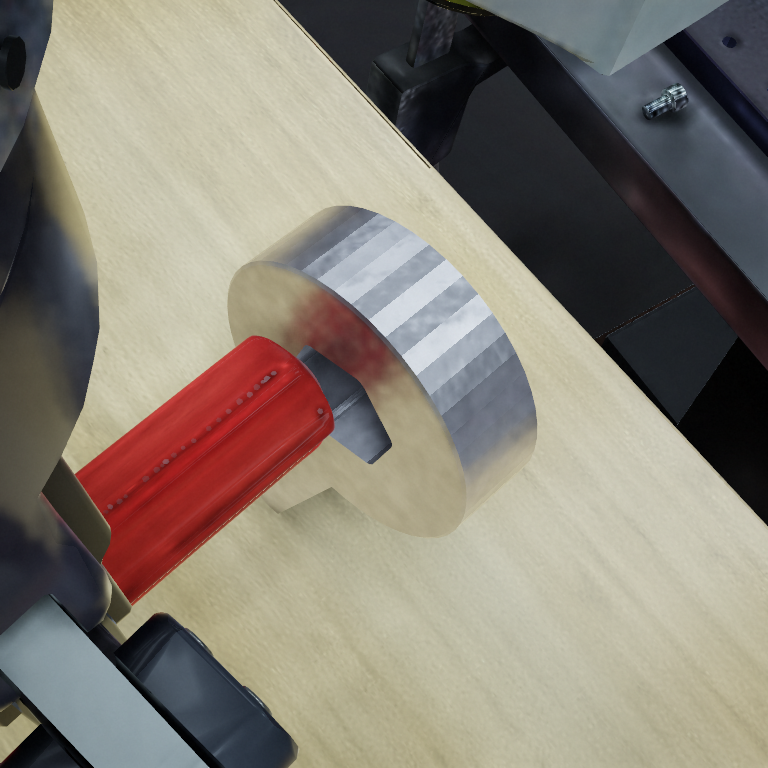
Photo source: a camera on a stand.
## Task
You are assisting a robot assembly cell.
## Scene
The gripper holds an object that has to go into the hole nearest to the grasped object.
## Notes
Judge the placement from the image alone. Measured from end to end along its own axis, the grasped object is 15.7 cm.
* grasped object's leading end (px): (304, 375)
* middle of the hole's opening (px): (339, 406)
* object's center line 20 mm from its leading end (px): (232, 434)
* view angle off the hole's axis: 66.0 deg
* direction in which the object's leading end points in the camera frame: [0.70, -0.59, 0.41]
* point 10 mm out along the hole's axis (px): (304, 434)
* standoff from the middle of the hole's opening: 0.001 m
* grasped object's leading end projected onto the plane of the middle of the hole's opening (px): (308, 372)
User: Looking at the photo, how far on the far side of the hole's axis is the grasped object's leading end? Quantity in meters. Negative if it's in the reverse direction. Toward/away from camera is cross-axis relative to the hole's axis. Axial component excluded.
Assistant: 0.001
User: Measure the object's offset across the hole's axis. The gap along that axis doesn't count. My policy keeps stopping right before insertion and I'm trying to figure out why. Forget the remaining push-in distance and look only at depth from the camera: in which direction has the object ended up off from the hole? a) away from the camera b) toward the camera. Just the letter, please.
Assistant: a
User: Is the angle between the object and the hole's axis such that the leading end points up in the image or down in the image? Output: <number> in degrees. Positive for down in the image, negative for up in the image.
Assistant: -1.3
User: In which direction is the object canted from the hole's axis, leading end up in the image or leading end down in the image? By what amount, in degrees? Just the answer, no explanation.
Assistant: 1.3 deg up
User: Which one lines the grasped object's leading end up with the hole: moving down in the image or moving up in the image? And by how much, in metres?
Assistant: 0.009 m down
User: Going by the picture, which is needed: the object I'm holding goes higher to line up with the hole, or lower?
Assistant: lower
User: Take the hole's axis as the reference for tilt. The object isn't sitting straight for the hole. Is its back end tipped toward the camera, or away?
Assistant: Away
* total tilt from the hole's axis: 2.4 deg
